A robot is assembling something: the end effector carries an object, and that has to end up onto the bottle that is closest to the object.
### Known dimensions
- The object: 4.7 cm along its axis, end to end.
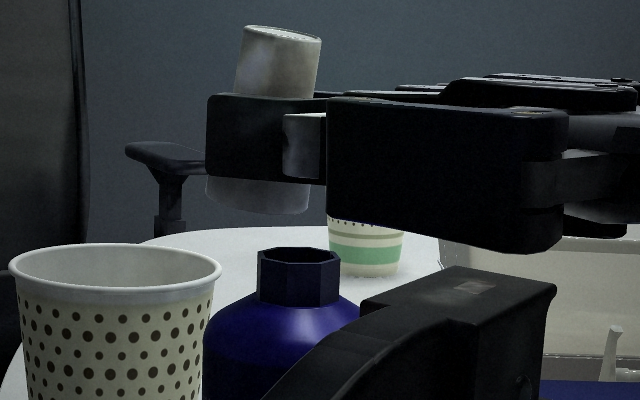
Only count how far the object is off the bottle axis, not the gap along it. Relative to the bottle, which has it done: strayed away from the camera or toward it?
away

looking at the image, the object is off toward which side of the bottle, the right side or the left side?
the left side

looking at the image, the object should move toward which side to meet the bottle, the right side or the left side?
the right side

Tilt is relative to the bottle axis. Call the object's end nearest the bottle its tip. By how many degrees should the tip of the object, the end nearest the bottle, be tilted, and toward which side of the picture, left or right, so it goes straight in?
7° to the right

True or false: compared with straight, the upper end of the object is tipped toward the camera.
True

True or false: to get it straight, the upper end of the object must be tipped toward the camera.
False

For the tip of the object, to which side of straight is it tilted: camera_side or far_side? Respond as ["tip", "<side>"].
["tip", "far_side"]
